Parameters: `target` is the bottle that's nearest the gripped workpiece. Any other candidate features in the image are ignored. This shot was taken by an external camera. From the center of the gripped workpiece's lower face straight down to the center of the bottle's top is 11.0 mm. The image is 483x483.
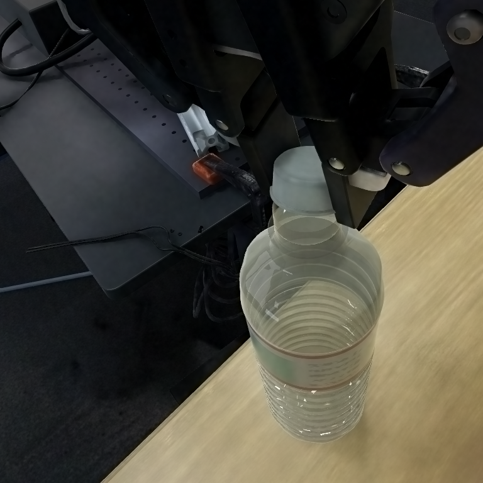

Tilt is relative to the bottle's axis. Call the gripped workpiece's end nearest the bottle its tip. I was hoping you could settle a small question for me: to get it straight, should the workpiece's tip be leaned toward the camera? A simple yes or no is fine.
No
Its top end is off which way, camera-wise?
Away from the camera.
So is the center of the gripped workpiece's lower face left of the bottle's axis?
no
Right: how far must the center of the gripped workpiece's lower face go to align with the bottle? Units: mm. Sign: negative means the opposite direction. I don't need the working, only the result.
-1.5
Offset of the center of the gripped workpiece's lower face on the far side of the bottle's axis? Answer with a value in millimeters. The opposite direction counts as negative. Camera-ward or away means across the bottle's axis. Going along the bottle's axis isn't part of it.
2.7
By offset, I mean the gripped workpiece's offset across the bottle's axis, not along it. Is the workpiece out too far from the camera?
Yes
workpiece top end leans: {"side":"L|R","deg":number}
{"side":"R","deg":6}
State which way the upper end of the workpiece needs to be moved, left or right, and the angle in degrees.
Left, 6 degrees
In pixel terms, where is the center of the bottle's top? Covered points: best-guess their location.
(307, 219)
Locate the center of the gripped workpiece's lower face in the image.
(310, 193)
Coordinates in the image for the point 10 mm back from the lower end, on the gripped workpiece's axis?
(312, 168)
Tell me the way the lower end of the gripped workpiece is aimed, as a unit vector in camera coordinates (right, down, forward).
[0.02, 0.78, 0.63]
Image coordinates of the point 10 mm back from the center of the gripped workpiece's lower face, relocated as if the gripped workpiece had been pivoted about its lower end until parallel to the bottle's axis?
(309, 172)
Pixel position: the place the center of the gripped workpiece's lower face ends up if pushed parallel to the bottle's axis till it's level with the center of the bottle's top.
(310, 213)
